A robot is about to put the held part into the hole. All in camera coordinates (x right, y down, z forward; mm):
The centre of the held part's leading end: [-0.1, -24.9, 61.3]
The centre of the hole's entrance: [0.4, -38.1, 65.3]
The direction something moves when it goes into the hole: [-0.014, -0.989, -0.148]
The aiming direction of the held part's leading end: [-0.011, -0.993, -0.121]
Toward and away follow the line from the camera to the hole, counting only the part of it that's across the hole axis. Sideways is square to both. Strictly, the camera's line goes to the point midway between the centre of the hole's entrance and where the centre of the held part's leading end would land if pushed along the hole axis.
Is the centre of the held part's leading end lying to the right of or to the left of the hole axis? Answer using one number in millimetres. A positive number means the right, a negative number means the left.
-1
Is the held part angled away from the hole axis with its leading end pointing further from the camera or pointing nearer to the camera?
Further
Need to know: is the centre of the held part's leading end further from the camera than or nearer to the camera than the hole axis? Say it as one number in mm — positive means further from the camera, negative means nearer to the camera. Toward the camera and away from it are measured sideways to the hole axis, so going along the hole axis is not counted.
-6
